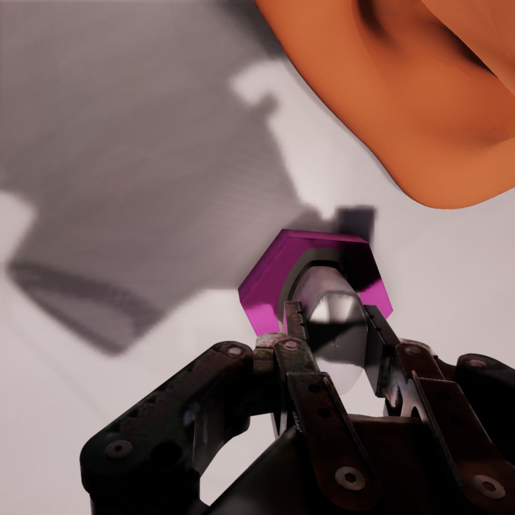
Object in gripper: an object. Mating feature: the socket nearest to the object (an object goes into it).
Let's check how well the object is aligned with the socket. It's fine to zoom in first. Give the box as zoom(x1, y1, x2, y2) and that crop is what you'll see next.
zoom(190, 230, 380, 420)
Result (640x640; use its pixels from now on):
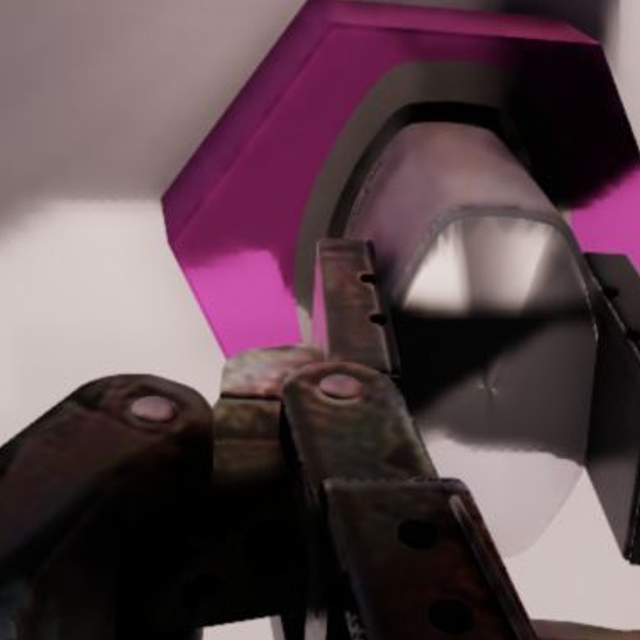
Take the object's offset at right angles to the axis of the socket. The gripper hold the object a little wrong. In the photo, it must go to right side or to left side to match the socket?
Right side
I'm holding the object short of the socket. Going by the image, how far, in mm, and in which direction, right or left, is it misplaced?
1.6 mm, left
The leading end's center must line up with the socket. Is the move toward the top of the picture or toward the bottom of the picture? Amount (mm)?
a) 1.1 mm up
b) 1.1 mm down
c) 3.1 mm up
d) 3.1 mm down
b
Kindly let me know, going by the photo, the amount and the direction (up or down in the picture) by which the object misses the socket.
Up, 1.1 mm
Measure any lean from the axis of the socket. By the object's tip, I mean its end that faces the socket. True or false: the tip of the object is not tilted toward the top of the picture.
True
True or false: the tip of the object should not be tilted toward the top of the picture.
False
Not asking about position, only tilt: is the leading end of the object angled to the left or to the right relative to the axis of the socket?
Right
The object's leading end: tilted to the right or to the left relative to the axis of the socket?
Right
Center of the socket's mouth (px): (433, 259)
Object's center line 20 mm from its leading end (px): (454, 315)
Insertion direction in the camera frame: [-0.10, -0.27, 0.96]
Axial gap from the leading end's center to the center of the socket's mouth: 6.6 mm
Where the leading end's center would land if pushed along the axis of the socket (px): (424, 253)
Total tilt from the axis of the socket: 8.7°
